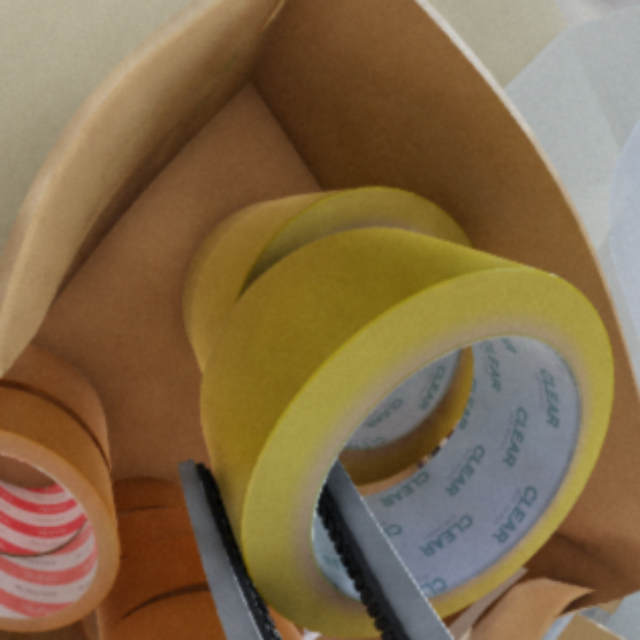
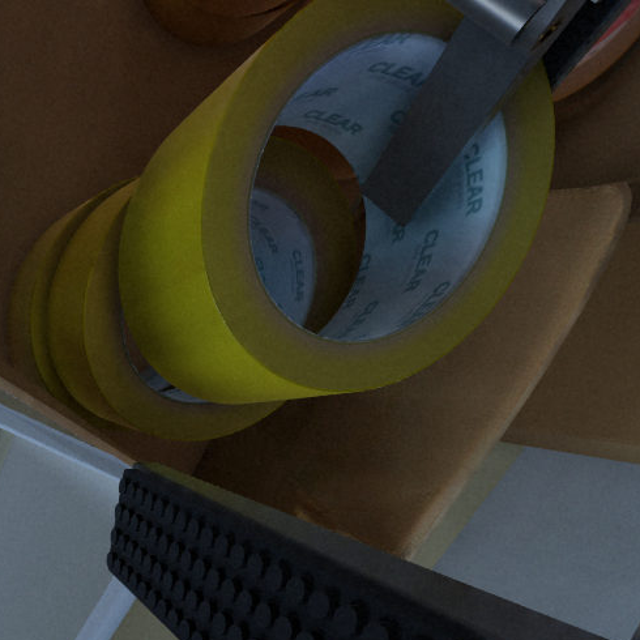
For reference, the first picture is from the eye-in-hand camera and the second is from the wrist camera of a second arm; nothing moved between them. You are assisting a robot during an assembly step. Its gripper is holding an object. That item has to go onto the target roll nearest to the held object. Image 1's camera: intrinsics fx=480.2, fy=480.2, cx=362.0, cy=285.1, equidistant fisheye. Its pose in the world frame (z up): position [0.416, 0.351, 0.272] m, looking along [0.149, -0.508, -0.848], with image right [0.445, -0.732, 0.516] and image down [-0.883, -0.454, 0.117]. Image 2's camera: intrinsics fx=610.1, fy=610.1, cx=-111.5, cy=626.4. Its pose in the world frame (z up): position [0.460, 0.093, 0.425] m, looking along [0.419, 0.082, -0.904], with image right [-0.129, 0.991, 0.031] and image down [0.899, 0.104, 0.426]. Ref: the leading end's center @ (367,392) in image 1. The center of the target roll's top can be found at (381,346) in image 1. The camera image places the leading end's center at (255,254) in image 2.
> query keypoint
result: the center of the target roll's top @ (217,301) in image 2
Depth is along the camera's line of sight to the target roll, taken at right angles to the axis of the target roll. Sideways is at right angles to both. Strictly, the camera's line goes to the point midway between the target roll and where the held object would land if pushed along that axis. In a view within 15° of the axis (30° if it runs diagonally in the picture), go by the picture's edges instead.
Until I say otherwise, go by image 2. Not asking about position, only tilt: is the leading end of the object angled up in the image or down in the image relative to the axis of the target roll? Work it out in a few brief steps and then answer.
Leading end at (255,254)
50 mm back along its center line: (352,209)
If it were straight, that would be at (339,235)
The difference has a component of 25.4 px up in the image
At about 3.52 px/mm, that's 25.4 / 3.52 = 7.2 mm
Its tail end leans asin(7.2 / 50) = 8° that way, so its leading end points down in the image
Answer: Down
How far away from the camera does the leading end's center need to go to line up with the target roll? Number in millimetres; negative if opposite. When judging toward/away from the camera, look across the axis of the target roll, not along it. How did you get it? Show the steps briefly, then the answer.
Image 2: leading end at (255,254), target roll at (217,301)
Image 1: leading end at (367,392), target roll at (381,346)
Let g be the gap along the axis, d the offset away from image 2's camera, and s the offset downward in image 2
s ≈ -15.8 mm
In image 2 it looks 11.9 mm out along the axis: 0.46 g + 0.89 d + 0.05 s = 11.9
In image 1 it looks 1.7 mm out along the axis: 0.59 g - 0.79 d - 0.15 s = 1.7
Solving: g = 10.6 mm, d = 8.8 mm
Answer: -8.8
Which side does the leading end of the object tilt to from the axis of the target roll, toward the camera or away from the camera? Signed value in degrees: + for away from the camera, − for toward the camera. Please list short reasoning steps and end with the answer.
If it were straight, the object would be seen about 30° from end-on
It's seen about 35° from end-on
Its tail end leans 35 - 30 = 5° away from the camera, so its leading end points toward the camera
Answer: -5
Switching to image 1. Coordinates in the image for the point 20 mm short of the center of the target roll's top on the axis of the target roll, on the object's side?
(412,359)
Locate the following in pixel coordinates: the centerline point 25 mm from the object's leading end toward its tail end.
(401,426)
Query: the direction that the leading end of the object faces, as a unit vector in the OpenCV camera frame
[-0.42, -0.24, 0.87]
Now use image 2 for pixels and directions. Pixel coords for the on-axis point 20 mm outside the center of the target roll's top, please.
(243,299)
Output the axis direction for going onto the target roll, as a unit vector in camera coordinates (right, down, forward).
[-0.03, -0.43, 0.90]
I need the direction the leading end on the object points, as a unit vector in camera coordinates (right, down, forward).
[-0.08, -0.28, 0.96]
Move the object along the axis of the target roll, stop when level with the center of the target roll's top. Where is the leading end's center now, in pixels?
(241,257)
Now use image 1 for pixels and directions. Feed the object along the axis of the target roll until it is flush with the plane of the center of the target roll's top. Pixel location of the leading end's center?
(352,384)
